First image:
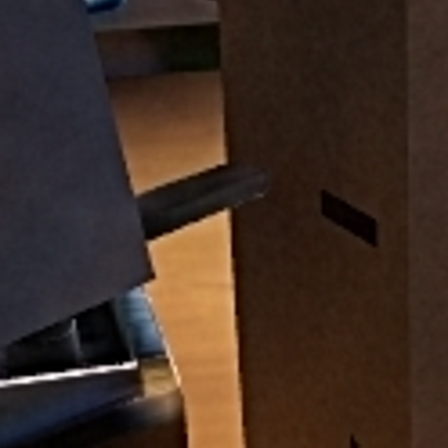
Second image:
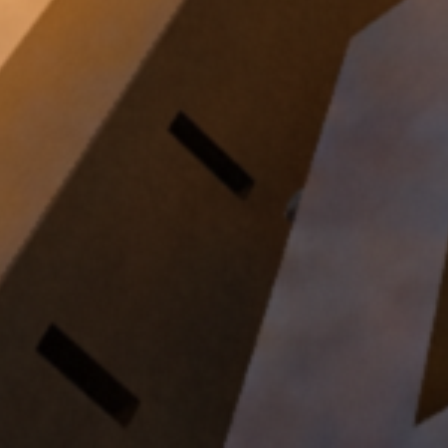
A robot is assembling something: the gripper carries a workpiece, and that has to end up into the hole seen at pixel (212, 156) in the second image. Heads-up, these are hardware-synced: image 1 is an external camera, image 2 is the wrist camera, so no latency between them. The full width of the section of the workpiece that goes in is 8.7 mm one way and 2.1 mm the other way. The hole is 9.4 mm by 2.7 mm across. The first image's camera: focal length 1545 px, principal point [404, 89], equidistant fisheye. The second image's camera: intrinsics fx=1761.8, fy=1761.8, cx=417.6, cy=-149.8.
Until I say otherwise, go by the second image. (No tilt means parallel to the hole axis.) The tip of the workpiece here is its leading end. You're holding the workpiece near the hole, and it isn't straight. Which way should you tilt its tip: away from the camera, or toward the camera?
away

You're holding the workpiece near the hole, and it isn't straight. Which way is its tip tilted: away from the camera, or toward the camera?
toward

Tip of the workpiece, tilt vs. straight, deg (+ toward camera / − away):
5°

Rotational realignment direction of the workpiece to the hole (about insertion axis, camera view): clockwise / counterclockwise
clockwise

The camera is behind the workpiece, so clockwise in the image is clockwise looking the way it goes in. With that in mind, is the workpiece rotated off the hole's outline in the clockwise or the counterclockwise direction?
It's rotated off in the counterclockwise direction.

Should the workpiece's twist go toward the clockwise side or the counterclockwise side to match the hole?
clockwise

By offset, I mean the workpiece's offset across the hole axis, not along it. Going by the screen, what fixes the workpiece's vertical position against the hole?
Bring it higher

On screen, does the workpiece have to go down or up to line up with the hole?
Up

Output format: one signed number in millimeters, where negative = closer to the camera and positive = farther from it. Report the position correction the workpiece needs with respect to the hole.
-1.4

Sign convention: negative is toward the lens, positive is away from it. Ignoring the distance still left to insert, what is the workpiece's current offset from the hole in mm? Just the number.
1.4

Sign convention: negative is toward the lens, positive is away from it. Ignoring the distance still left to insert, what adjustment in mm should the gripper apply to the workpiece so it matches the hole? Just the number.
-1.4
